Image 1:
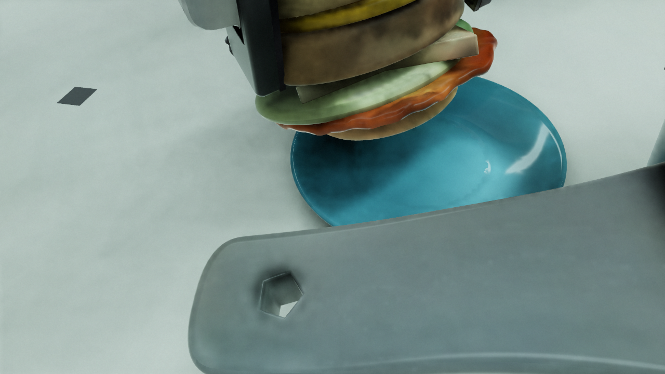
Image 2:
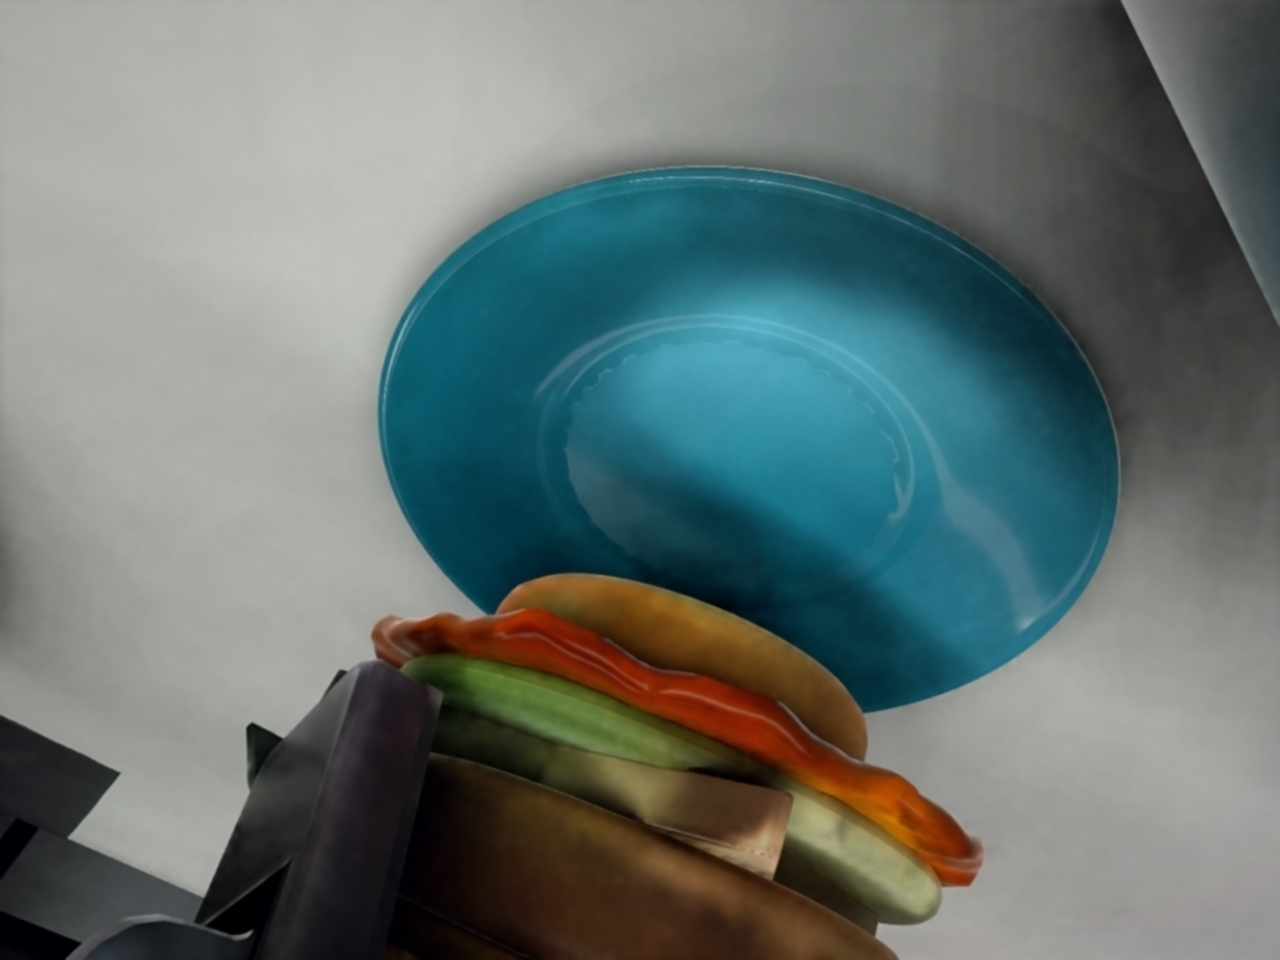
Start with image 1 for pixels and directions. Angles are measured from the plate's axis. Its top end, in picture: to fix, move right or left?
right
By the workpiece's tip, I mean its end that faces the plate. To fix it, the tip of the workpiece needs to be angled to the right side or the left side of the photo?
It needs to be angled to the left side.
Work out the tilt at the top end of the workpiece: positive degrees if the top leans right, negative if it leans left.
-13°
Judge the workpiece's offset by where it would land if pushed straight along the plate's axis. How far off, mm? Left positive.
12.8 mm
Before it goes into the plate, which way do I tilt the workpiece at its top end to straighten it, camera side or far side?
Camera side
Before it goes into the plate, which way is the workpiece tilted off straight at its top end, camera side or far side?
Far side
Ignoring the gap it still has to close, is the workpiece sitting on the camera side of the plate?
No
